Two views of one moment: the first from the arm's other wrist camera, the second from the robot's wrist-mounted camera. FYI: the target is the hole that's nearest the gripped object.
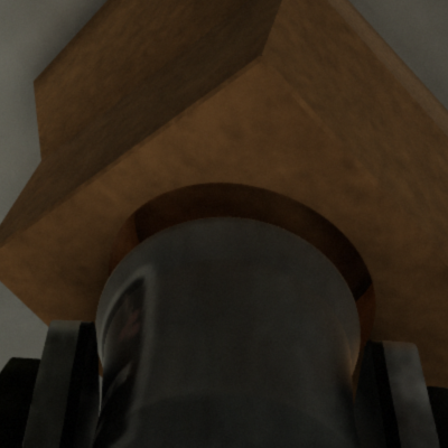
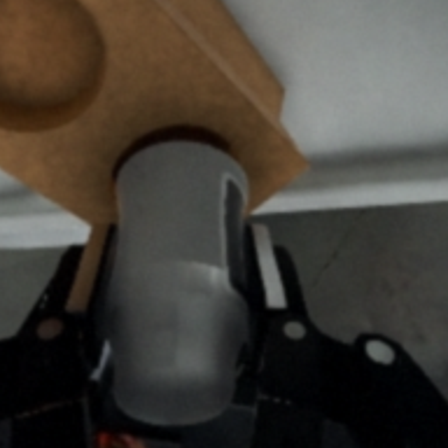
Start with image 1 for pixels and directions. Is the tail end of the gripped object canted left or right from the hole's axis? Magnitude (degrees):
right, 9°
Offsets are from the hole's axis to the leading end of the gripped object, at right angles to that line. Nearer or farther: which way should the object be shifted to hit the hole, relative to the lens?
Nearer
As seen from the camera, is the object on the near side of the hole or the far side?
far
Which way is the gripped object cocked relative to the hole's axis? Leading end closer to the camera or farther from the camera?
farther
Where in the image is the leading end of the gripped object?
[225, 330]
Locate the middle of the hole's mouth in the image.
[236, 294]
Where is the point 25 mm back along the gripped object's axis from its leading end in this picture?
[224, 423]
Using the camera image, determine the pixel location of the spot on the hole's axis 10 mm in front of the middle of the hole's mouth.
[225, 332]
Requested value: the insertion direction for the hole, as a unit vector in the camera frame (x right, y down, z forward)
[0.32, -0.54, 0.78]
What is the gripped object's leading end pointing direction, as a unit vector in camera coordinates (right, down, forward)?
[0.14, -0.41, 0.90]
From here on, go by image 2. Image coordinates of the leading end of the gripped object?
[182, 189]
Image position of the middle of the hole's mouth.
[178, 183]
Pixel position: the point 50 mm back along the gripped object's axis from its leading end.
[177, 326]
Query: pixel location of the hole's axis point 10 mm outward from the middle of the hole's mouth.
[182, 200]
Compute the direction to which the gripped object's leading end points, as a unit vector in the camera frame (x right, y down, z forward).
[-0.03, -0.69, 0.72]
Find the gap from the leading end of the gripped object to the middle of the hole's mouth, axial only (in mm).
7.1 mm
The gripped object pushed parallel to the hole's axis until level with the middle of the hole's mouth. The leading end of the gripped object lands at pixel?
[179, 178]
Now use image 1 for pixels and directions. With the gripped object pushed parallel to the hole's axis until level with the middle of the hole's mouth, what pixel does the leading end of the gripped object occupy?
[232, 303]
